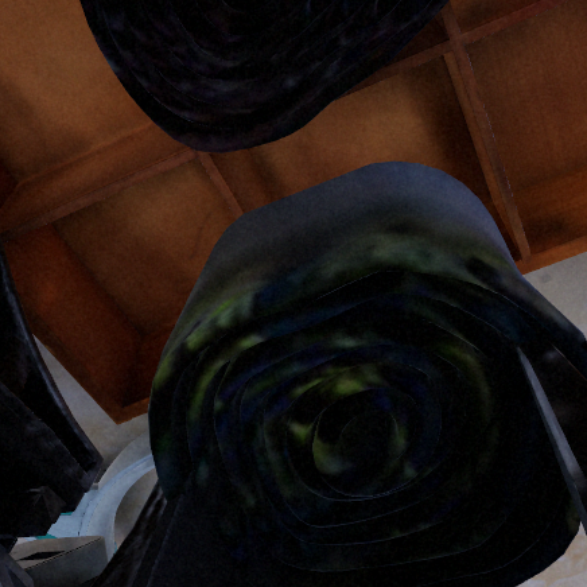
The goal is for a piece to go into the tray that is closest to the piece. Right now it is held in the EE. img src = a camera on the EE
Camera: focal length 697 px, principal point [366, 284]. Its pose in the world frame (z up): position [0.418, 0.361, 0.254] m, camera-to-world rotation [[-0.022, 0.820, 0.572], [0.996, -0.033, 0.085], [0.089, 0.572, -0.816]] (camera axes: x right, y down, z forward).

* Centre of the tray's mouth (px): [376, 210]
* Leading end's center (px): [372, 315]
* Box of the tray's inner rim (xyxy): [208, 48, 522, 336]
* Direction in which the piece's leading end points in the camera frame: [0.00, -0.43, 0.90]
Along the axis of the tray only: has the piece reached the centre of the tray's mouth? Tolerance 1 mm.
No
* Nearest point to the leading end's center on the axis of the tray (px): [398, 312]
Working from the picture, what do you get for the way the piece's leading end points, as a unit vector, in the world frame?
[0.17, 0.09, -0.98]
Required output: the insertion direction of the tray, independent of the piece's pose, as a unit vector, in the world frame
[0.00, 0.00, -1.00]
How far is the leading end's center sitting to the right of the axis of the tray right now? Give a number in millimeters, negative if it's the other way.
-7
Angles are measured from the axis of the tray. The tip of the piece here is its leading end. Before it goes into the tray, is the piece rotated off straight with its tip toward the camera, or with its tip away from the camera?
It's rotated with its tip away from the camera.
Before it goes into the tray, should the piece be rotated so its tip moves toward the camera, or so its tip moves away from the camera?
It should be rotated so its tip moves toward the camera.
